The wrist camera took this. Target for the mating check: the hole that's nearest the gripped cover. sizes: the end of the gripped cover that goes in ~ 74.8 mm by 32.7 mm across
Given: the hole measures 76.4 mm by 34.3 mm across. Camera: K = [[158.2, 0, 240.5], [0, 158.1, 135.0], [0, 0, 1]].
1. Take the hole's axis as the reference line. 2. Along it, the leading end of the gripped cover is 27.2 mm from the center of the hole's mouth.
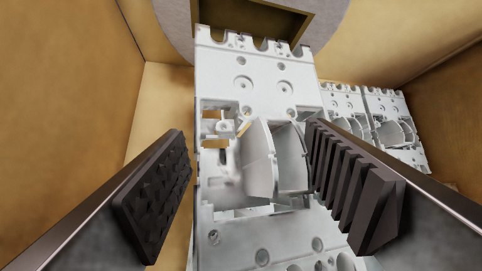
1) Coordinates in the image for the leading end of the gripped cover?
(249, 56)
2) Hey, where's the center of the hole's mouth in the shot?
(249, 26)
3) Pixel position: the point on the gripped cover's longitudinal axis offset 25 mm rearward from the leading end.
(253, 86)
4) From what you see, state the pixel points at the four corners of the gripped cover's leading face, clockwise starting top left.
(194, 22), (309, 45), (284, 76), (194, 65)
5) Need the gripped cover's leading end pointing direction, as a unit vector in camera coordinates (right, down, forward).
[-0.08, -0.95, 0.30]
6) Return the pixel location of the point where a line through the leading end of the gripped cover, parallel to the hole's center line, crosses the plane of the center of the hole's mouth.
(249, 27)
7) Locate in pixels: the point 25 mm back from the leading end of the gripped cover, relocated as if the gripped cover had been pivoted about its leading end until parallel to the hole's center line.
(250, 86)
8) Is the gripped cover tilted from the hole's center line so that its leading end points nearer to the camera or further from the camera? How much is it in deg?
Nearer, 1°
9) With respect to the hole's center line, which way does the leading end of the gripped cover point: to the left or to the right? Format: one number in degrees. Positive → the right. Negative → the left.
-5
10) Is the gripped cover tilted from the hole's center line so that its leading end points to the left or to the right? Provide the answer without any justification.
Left
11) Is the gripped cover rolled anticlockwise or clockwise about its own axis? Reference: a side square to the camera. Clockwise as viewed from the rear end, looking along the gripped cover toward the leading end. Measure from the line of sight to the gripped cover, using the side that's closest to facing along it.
Clockwise
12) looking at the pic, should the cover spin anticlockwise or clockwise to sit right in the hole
anticlockwise
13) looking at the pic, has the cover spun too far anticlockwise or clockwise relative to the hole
clockwise
